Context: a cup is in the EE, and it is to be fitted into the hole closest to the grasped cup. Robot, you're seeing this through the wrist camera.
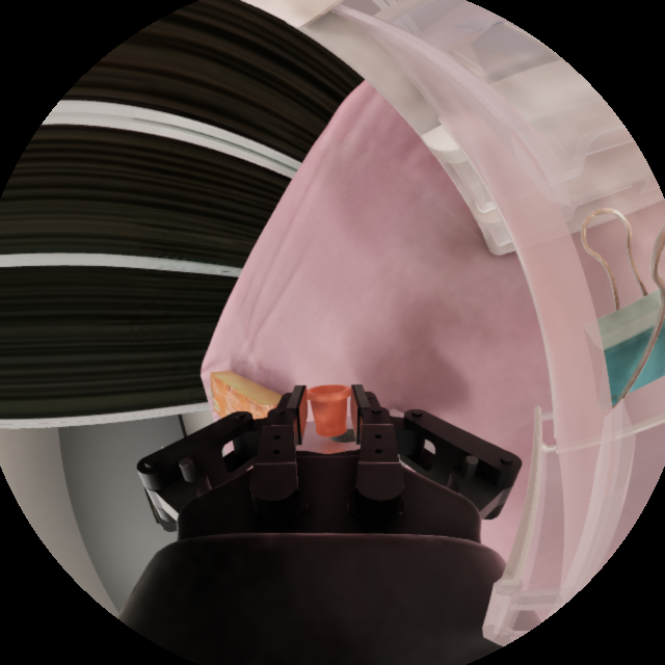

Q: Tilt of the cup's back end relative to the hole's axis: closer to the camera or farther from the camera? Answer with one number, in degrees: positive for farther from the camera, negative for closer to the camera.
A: -3
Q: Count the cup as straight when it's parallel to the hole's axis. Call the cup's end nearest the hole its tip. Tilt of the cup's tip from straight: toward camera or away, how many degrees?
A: Away, 3°
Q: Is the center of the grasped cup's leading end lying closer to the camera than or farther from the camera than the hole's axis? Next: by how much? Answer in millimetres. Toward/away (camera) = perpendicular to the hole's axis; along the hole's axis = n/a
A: Closer, 5.2 mm
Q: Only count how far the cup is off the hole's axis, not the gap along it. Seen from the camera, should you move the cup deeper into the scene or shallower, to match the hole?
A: Deeper
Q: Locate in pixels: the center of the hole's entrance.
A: (348, 435)
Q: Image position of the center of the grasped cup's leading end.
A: (331, 430)
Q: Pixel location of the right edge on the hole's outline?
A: (367, 433)
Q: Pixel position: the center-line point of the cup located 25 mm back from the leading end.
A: (328, 395)
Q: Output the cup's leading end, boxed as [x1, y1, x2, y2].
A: [315, 425, 347, 437]
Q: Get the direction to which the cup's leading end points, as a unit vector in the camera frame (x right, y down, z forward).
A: [0.07, 1.00, 0.00]
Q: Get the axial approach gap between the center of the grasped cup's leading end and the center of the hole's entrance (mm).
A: 6.3 mm
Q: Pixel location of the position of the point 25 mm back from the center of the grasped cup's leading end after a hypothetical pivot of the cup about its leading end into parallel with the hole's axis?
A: (327, 395)
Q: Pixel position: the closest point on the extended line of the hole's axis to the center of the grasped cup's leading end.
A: (347, 427)
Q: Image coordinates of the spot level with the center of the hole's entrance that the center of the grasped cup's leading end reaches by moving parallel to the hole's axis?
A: (332, 439)
